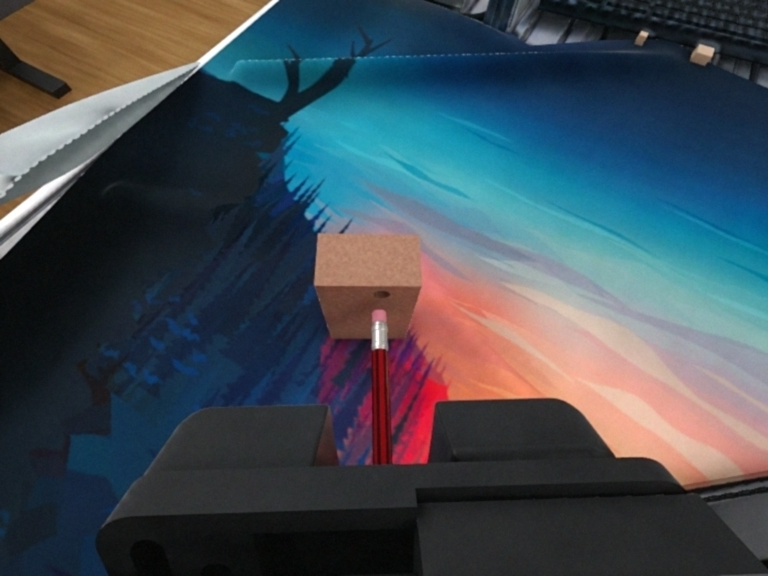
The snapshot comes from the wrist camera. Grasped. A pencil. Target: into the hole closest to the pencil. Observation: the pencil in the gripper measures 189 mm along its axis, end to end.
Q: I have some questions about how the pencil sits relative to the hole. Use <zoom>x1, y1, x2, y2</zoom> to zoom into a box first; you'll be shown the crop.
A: <zoom>320, 280, 440, 400</zoom>
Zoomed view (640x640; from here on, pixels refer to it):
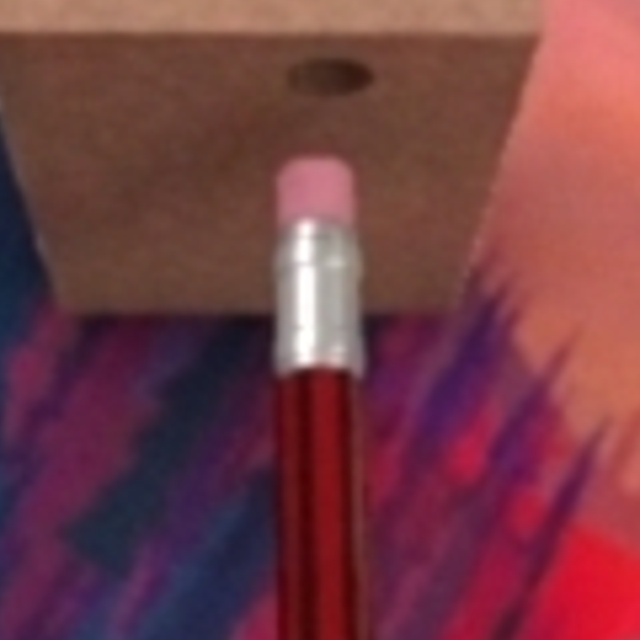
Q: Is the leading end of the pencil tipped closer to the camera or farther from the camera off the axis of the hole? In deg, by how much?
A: 7° farther
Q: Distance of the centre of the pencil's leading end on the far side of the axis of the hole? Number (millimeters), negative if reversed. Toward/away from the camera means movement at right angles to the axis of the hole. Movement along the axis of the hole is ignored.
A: 4.8
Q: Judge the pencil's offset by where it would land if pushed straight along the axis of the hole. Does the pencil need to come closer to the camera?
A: Yes.
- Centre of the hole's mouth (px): (328, 78)
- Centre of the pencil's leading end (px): (315, 170)
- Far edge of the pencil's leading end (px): (315, 187)
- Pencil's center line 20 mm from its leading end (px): (319, 359)
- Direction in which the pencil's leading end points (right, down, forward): [-0.03, -0.85, 0.53]
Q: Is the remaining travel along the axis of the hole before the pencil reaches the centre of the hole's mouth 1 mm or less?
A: No
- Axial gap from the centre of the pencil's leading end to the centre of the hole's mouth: 7.9 mm
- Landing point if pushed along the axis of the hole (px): (314, 97)
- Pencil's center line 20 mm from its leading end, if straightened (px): (316, 368)
